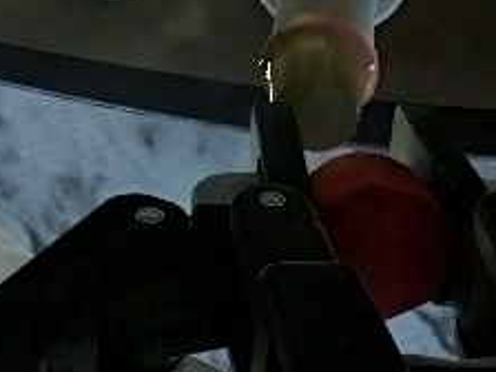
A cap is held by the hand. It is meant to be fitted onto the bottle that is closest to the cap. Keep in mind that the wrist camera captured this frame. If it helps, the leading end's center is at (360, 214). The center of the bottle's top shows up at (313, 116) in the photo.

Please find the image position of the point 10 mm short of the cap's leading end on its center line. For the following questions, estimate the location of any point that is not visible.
(373, 241)

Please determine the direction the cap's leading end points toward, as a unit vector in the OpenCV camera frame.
[0.02, -0.24, 0.97]

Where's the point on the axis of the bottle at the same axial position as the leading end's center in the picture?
(303, 207)

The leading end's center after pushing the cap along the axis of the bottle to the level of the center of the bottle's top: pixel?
(361, 121)

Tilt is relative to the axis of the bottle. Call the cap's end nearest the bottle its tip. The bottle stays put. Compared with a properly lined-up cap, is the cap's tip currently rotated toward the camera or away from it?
The tip is rotated 15° away from the camera.

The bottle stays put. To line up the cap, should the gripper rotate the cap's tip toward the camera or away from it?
Rotate the tip 15° toward the camera.

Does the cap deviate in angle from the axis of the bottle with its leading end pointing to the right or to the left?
left

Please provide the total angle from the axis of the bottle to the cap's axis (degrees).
19°
